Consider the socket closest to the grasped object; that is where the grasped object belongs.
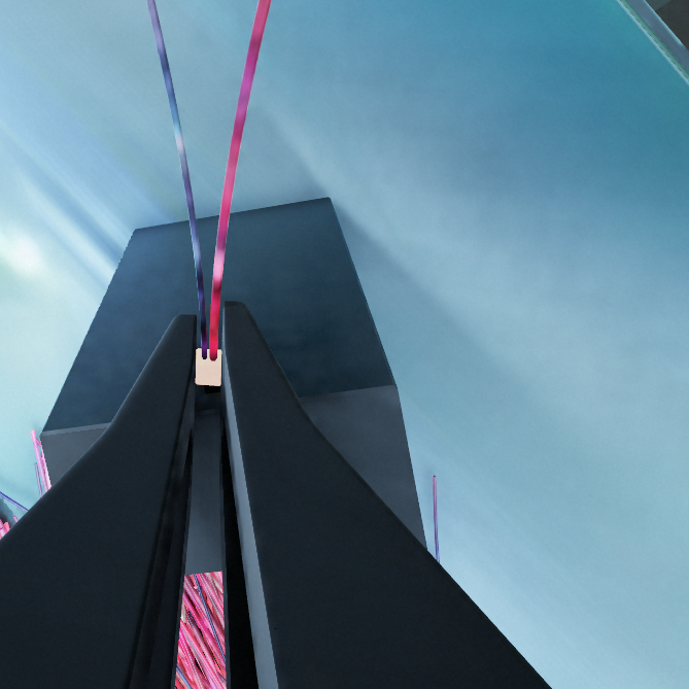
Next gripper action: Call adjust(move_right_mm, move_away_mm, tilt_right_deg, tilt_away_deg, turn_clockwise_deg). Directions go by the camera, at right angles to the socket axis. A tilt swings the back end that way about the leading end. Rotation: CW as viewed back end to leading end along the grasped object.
adjust(2.5, 0.2, -7, 33, -3)
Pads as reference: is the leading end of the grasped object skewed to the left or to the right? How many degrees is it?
0 degrees
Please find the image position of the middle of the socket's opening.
[225, 378]
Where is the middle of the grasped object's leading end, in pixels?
[208, 376]
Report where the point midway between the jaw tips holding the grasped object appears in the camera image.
[209, 339]
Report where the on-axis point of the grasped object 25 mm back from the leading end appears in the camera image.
[210, 283]
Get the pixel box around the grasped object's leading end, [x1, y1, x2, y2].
[194, 366, 223, 387]
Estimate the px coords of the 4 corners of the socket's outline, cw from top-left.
[201, 370], [251, 363], [251, 387], [198, 395]
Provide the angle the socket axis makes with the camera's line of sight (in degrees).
60
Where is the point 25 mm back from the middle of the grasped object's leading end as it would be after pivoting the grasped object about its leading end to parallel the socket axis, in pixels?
[177, 227]
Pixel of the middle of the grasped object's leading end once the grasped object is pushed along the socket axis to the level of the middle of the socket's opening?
[210, 382]
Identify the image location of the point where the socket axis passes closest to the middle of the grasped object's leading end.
[224, 372]
